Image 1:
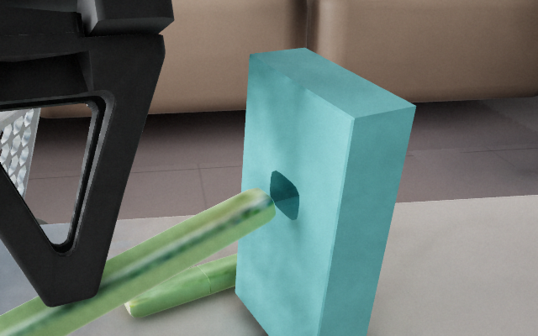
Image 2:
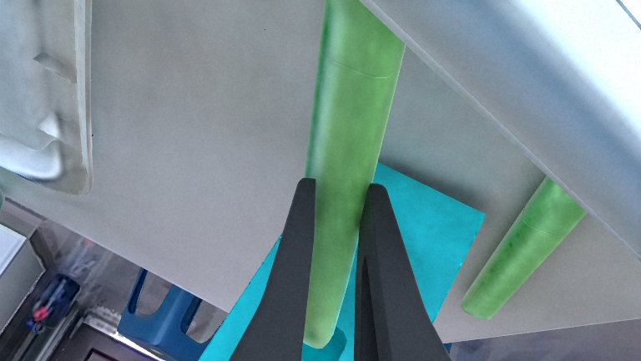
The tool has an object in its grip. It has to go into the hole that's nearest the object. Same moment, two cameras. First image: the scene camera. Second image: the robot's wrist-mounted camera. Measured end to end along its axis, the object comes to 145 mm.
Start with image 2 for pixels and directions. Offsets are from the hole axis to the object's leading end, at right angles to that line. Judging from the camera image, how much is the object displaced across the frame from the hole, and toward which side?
1.5 mm toward the left

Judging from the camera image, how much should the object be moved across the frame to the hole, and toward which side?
1.5 mm toward the right

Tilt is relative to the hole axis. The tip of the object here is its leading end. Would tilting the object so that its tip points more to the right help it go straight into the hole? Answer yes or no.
yes

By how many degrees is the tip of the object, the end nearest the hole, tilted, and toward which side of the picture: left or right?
5.8° to the left

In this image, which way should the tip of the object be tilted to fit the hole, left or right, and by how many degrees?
Right, 5.8 degrees

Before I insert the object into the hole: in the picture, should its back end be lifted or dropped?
Dropped

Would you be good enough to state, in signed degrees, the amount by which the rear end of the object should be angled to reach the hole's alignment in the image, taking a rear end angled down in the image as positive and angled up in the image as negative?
+13.3°

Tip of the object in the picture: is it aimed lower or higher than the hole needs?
lower
